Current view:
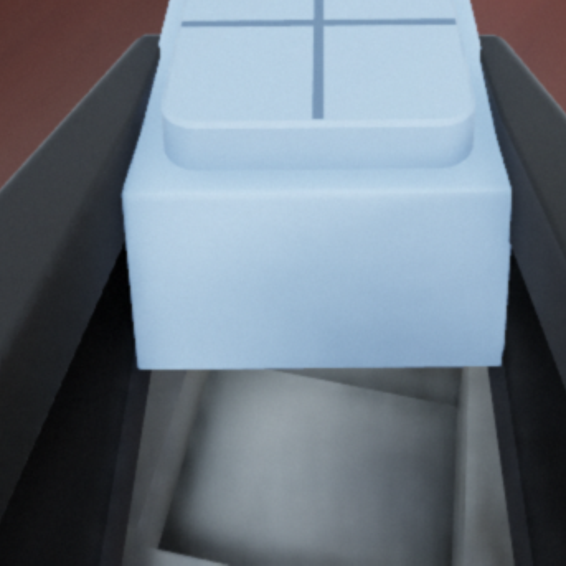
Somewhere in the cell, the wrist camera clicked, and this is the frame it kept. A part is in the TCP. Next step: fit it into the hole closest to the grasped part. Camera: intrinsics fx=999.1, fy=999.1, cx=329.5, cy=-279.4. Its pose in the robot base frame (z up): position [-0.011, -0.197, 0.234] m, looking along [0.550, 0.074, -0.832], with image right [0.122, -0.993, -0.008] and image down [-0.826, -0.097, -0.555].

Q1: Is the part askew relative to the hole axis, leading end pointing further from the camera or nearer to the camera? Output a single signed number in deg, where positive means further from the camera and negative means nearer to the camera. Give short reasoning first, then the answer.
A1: If it were straight, the part would be seen about 45° from end-on
It's seen about 44° from end-on
Its tail end leans 45 - 44 = 1° nearer to the camera, so its leading end points further from the camera
Answer: 1

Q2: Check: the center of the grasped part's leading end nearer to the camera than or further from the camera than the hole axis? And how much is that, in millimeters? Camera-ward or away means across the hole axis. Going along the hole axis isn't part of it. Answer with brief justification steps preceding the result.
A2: Leading end at (320, 223), hole at (320, 420)
Gap along the axis ≈ 29.7 mm
Pushed straight in, it lands at (302, 436)
Its miss has a component of 18.4 px nearer to the camera
Scale that way ≈ 8.8 px/mm
Offset = 18.4 / 8.8 = 2.1 mm
Answer: nearer, 2.1 mm

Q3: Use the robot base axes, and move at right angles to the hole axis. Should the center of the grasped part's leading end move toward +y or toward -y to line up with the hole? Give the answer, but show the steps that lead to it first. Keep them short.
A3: Move to the right ≈ 1.8 mm, along [0.02, -1.00, -0.02]
Move further from the camera ≈ 2.1 mm, along [0.78, 0.03, -0.62]
y: 1.8 × -1.0 + 2.1 × 0.03 = -1.7 mm
Answer: -y

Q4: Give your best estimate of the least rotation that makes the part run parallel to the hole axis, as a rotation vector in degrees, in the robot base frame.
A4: [3, 1, -3]

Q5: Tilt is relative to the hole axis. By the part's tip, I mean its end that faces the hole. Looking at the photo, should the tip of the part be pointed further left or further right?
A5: It should be pointed further left.

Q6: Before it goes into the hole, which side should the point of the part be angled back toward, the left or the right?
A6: It should be angled back toward the left.

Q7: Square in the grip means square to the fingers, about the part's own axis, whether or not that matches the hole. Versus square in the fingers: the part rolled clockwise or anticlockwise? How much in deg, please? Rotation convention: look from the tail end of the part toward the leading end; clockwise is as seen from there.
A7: anticlockwise, 1°

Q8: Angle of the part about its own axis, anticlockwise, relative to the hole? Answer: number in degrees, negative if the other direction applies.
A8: 9

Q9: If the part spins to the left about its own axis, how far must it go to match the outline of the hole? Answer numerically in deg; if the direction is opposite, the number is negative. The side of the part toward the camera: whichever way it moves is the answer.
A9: 9

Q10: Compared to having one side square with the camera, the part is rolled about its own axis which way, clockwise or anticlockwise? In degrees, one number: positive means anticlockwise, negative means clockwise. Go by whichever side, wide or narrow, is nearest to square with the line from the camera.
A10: -1

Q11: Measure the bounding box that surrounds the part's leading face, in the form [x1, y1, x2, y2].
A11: [136, 113, 504, 371]

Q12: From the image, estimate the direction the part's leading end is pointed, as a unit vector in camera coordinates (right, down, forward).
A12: [0.01, 0.95, 0.32]

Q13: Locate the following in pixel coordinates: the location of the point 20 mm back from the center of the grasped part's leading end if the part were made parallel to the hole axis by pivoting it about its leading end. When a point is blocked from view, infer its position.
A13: (334, 57)

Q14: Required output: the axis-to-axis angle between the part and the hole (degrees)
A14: 4°
